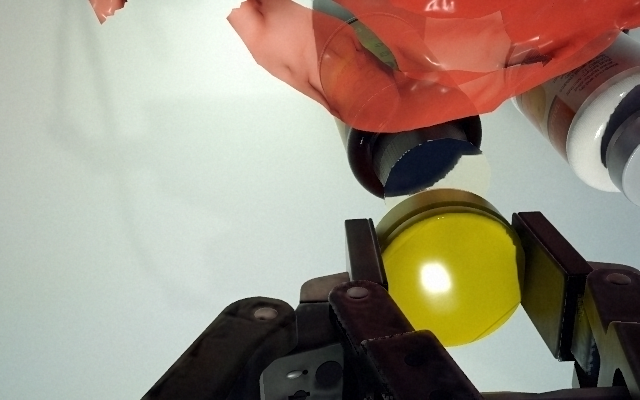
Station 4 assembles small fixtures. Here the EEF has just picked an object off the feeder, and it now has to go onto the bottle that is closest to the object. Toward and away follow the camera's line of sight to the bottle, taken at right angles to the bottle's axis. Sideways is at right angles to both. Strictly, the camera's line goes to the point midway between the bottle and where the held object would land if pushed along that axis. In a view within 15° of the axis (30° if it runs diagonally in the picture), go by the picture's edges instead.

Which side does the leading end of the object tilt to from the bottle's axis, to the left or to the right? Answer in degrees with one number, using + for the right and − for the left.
0
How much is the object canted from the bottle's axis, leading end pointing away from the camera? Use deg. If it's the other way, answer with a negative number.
13
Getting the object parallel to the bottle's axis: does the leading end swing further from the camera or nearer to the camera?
nearer
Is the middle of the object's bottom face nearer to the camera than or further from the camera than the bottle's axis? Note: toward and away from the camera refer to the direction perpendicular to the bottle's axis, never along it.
nearer
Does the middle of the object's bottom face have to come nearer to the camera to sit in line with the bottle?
no
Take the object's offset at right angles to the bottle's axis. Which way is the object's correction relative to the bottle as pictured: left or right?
Right
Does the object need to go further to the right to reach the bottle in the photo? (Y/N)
Y
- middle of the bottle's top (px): (437, 186)
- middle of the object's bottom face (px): (439, 255)
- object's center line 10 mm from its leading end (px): (446, 273)
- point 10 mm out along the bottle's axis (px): (447, 203)
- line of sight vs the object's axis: 30°
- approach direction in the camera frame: [-0.14, -0.56, 0.82]
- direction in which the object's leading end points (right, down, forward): [-0.03, -0.38, 0.92]
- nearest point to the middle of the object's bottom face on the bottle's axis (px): (478, 261)
